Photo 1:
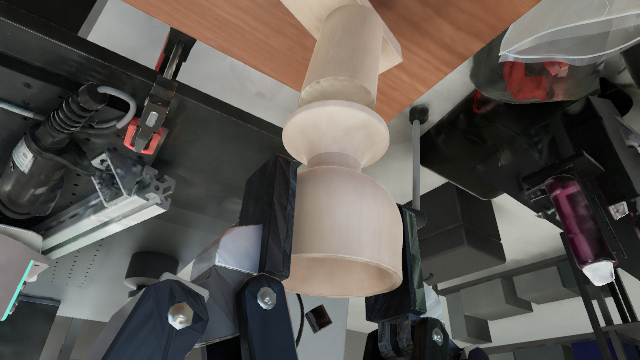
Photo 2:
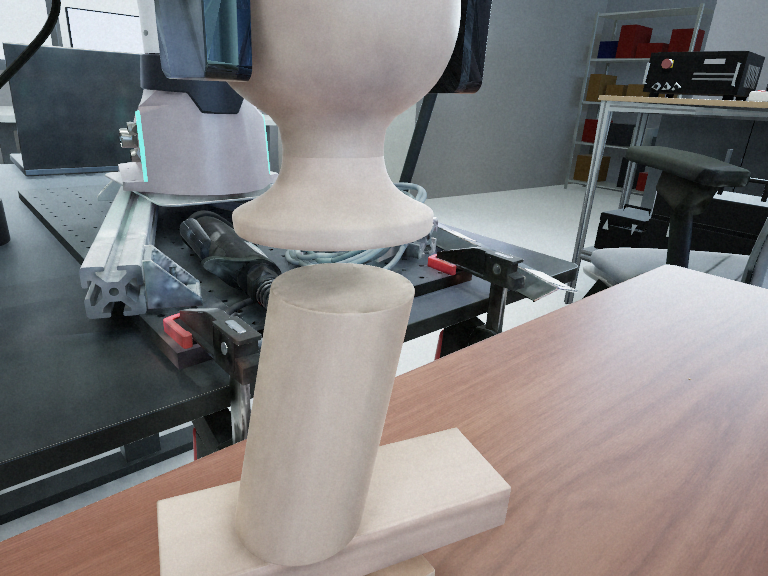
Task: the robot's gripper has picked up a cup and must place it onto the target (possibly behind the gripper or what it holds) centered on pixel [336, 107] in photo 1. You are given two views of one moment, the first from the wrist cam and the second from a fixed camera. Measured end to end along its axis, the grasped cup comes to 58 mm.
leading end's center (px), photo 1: (335, 134)
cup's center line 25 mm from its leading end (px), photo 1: (332, 190)
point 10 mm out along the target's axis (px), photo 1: (336, 126)
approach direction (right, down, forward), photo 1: [0.03, -0.83, 0.55]
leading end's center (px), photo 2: (335, 229)
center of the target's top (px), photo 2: (343, 284)
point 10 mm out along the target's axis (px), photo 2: (344, 240)
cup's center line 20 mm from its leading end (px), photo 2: (333, 130)
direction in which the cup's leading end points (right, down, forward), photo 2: [-0.01, 0.95, 0.31]
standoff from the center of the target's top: 12 mm
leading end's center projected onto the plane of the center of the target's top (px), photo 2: (333, 282)
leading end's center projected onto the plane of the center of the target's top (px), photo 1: (335, 111)

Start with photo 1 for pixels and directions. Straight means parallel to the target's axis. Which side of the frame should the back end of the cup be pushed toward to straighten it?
Right

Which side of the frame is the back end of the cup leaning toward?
Left

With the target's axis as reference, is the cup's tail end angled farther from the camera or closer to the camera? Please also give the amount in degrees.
3.1° farther

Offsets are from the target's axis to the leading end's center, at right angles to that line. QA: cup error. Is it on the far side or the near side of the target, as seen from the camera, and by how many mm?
Far side, 2 mm

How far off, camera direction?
2 mm too far from the camera.
